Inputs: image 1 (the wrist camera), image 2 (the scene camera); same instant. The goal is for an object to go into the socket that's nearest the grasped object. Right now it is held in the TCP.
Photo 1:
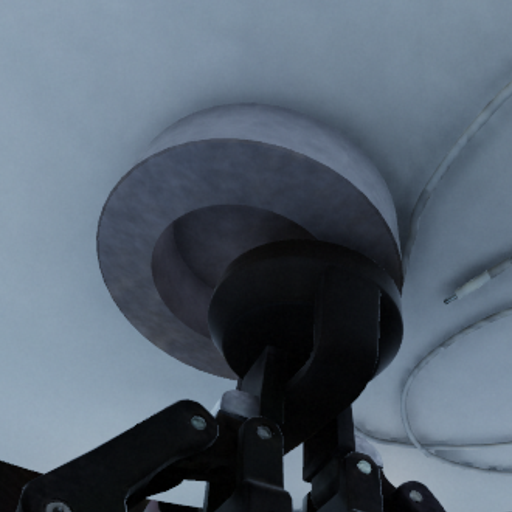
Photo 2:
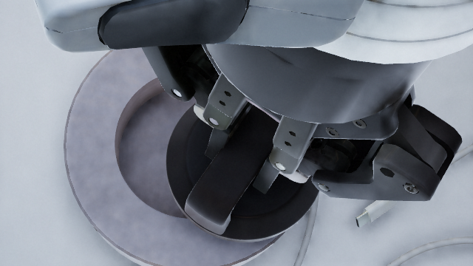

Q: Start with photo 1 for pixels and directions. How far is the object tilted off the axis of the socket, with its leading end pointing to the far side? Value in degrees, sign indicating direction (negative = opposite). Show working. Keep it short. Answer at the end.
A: Leading end at (307, 312)
50 mm back along its center line: (293, 412)
If it were straight, that would be at (295, 411)
The difference has a component of 1.4 px to the far side
At about 1.67 px/mm, that's 1.4 / 1.67 = 0.8 mm
Its rear end leans asin(0.8 / 50) = 1° that way, so its leading end points to the near side
=> -1

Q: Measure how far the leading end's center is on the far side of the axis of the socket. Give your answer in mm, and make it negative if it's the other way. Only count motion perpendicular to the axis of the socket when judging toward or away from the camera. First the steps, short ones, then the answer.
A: Photo 1: leading end at (307, 312), socket at (242, 284)
Photo 2: leading end at (244, 165), socket at (193, 142)
Let g be the gap along the axis, d the offset away from photo 1's camera, and s the offset to the right in photo 1
s ≈ 27.9 mm
In photo 1 it looks 4.0 mm out along the axis: 0.67 g + 0.74 d - 0.07 s = 4.0
In photo 2 it looks -9.7 mm out along the axis: 0.22 g - 0.96 d - 0.18 s = -9.7
Solving: g = 2.8 mm, d = 5.5 mm
=> 5.5

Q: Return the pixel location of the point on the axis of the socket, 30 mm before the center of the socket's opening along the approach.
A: (227, 337)

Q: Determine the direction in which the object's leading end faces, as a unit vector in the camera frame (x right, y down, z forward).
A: [0.08, -0.44, 0.89]

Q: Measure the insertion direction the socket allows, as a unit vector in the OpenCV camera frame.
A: [0.07, -0.43, 0.90]

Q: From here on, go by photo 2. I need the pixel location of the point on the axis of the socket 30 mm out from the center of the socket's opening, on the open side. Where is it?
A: (194, 128)

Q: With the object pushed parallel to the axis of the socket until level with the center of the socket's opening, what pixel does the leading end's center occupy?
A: (244, 166)

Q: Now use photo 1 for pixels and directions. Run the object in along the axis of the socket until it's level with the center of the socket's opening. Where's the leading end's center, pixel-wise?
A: (307, 307)
